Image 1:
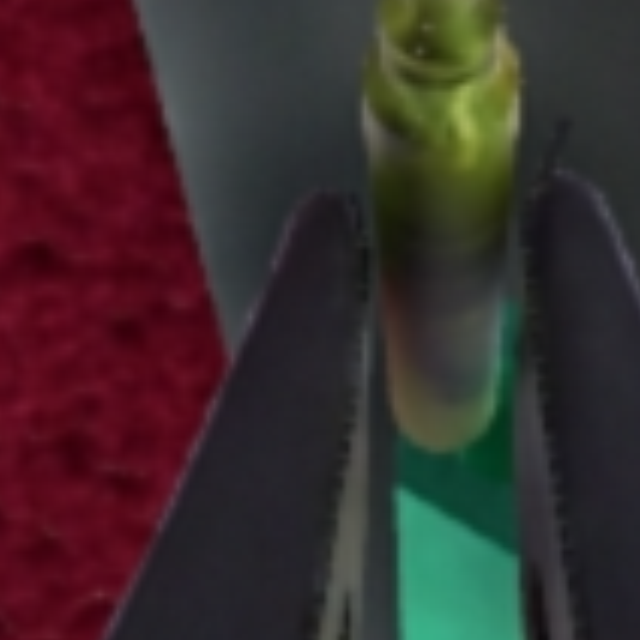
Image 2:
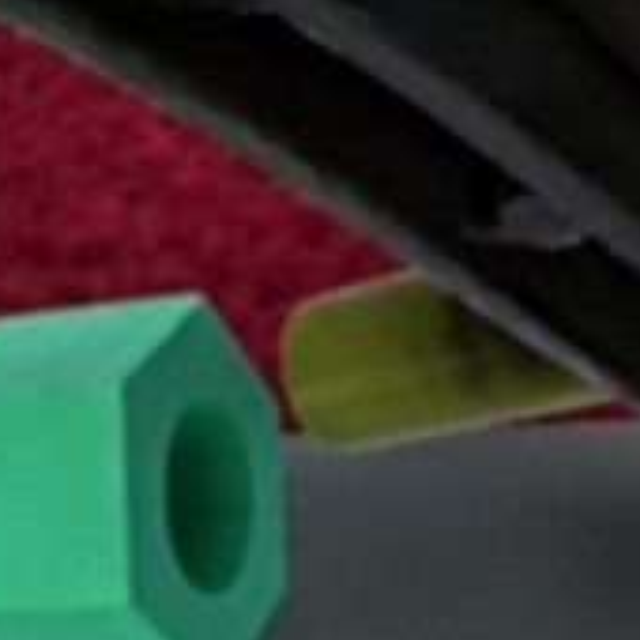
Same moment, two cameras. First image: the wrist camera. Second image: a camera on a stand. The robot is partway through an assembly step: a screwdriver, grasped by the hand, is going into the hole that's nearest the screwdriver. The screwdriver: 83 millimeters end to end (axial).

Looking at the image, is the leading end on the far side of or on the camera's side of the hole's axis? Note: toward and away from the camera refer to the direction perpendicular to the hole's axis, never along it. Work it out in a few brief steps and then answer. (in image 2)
Image 2: leading end at (324, 376), hole at (211, 495)
Image 1: leading end at (443, 395), hole at (512, 419)
Let g be the gap along the axis, d the offset away from image 2's camera, and s the offset downward in image 2
s ≈ -5.6 mm
In image 2 it looks 6.0 mm out along the axis: 0.89 g + 0.45 d + 0.02 s = 6.0
In image 1 it looks -5.3 mm across the axis (right is positive): -0.61 d + 0.8 s = -5.3
Solving: g = 6.2 mm, d = 1.3 mm
Answer: Far side
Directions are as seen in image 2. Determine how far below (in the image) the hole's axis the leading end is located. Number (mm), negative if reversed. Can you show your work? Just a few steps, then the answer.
Leading end at (324, 376), hole at (211, 495)
Gap along the axis ≈ 6.2 mm
Pushed straight in, it lands at (214, 385)
Its miss has a component of 109.0 px up in the image
Scale that way ≈ 19.31 px/mm
Offset = 109.0 / 19.31 = 5.6 mm
Answer: -5.6
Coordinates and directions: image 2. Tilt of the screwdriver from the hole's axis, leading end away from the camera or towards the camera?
Away
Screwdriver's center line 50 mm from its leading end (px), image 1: (440, 46)
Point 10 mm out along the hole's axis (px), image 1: (514, 337)
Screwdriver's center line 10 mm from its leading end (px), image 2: (496, 335)
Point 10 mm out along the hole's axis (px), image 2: (394, 485)
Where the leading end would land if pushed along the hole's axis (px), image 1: (444, 445)
